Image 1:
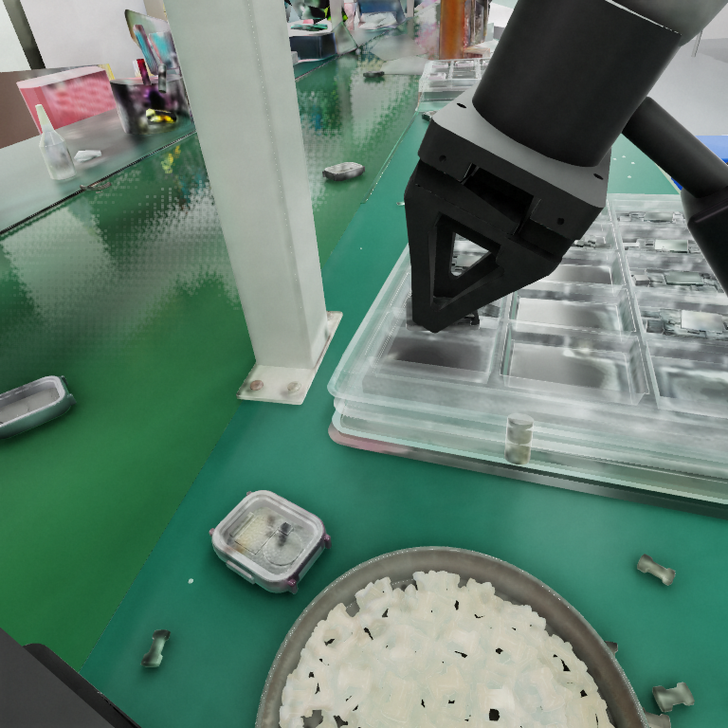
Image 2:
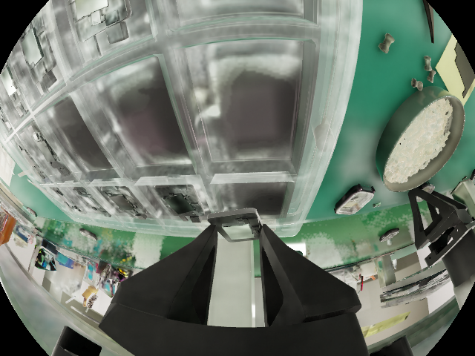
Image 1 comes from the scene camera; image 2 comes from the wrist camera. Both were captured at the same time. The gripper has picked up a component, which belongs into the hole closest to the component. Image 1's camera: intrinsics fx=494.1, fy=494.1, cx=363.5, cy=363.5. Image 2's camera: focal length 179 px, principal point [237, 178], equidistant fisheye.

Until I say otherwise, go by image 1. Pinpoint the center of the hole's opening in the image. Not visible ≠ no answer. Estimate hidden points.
[434, 339]
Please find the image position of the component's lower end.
[441, 315]
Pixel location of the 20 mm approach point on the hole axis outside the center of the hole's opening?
[435, 307]
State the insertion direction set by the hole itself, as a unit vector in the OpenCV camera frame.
[0.07, 0.79, 0.61]
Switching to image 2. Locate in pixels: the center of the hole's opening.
[253, 213]
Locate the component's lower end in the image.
[239, 225]
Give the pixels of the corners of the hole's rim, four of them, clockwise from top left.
[210, 184], [295, 181], [280, 231], [225, 232]
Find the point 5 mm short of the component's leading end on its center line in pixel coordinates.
[239, 232]
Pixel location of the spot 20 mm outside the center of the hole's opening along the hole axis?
[254, 241]
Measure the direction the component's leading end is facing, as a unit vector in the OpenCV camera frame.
[0.03, -0.74, 0.67]
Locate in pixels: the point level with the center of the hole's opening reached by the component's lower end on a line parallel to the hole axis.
[240, 212]
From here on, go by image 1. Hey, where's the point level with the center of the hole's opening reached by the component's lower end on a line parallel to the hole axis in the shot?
[440, 330]
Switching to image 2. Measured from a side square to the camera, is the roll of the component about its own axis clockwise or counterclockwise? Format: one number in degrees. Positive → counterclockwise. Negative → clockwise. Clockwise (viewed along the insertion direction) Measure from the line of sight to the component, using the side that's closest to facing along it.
18
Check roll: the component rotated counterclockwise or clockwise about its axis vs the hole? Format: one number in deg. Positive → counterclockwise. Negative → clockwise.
14
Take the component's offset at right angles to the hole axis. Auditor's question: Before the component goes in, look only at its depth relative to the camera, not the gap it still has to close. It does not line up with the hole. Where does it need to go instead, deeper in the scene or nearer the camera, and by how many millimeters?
Deeper in the scene, 1.3 mm
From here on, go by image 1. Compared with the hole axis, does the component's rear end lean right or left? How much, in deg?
Right, 1°
